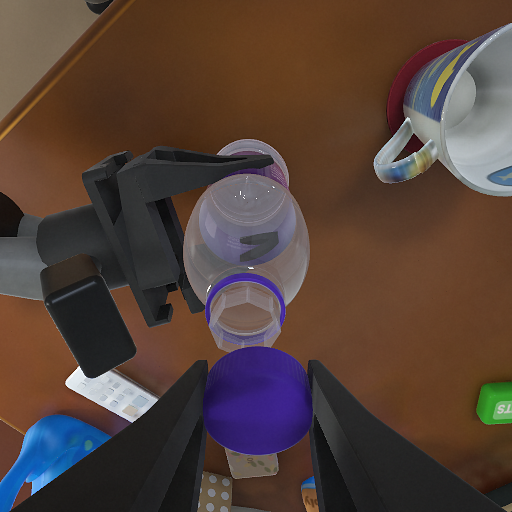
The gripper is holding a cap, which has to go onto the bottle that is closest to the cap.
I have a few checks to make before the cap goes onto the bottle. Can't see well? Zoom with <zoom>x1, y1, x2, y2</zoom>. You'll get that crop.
<zoom>170, 230, 400, 460</zoom>
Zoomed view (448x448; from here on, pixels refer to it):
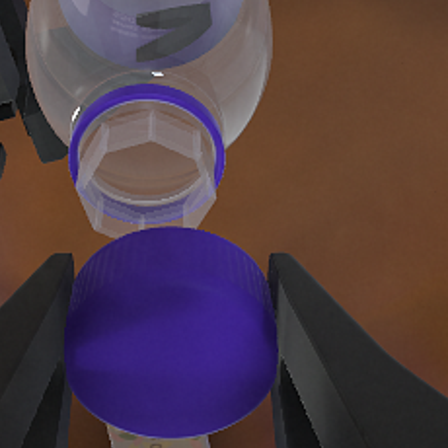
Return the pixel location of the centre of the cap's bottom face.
(170, 306)
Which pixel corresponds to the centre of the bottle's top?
(146, 194)
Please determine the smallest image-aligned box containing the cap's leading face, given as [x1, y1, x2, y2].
[70, 225, 270, 378]
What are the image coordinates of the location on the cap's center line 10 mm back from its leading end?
(170, 360)
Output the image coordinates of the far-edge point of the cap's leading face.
(169, 378)
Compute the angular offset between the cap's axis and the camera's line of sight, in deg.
43.7 degrees
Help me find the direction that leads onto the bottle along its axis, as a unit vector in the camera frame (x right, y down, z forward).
[-0.01, -0.44, 0.90]
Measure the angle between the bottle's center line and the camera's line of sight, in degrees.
36.6 degrees
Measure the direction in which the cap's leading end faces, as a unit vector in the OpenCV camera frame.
[0.00, -0.42, 0.91]
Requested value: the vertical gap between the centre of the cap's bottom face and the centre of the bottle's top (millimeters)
24 mm
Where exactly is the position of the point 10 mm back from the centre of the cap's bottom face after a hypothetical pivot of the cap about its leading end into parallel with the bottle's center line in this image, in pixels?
(171, 360)
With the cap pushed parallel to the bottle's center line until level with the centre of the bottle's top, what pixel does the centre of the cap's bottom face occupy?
(168, 207)
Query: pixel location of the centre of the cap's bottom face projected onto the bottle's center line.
(143, 292)
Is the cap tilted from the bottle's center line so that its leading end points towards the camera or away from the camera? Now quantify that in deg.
Away, 0.9 degrees
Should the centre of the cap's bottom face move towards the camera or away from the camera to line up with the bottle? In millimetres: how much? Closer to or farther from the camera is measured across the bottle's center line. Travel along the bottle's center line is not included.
Towards, 3 mm
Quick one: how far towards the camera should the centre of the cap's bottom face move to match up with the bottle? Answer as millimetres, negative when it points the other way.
3
